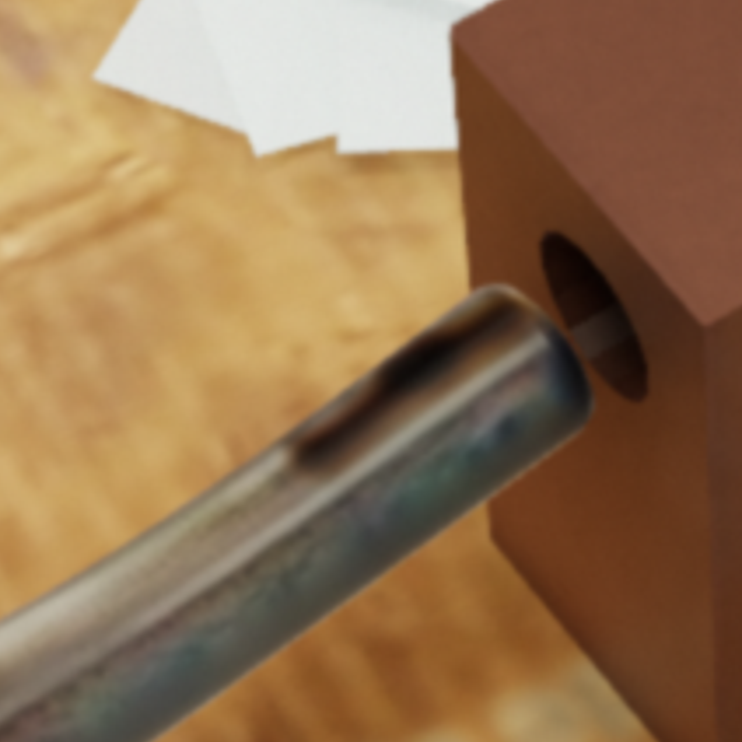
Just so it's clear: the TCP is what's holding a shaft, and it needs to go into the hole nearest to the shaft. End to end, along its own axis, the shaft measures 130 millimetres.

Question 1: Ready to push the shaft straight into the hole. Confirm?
Not yet. Tilt the shaft's back end 3 deg up in the image and 2 deg away from the camera, pivoting on its leading end. Then push it straight in.
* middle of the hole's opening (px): (594, 317)
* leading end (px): (556, 343)
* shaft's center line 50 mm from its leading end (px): (46, 685)
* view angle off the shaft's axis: 71 deg
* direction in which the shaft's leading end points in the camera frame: [0.80, -0.52, 0.29]
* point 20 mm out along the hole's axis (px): (384, 439)
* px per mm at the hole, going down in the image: 12.6
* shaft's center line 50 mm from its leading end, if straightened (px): (21, 655)
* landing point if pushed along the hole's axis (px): (594, 320)
